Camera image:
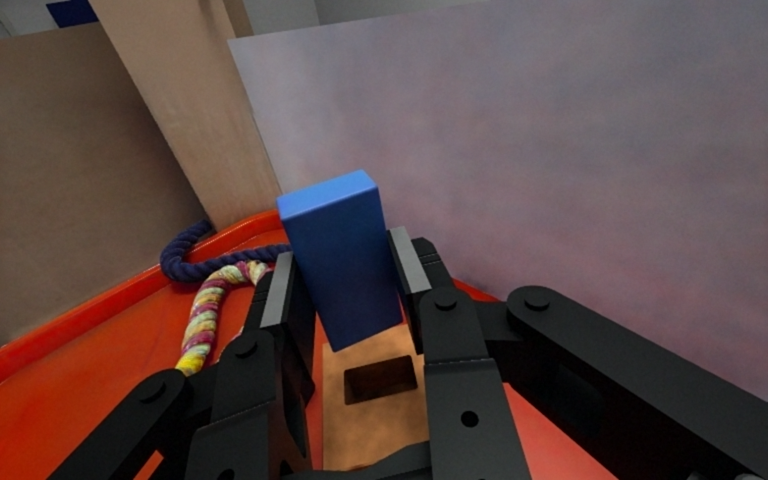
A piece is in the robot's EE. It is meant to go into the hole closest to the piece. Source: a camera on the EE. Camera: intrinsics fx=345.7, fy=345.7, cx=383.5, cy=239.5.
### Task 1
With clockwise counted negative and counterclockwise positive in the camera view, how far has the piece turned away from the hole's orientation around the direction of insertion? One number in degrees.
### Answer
+14°
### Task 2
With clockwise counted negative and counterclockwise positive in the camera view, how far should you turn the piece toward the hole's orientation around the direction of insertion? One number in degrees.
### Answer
-14°
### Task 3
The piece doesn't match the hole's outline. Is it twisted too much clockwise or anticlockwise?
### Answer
anticlockwise
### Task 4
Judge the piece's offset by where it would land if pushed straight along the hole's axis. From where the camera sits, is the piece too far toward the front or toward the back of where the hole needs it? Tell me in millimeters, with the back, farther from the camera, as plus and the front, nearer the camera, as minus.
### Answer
+5.6 mm
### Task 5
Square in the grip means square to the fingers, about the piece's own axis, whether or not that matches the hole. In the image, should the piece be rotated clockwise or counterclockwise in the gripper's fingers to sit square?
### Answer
clockwise
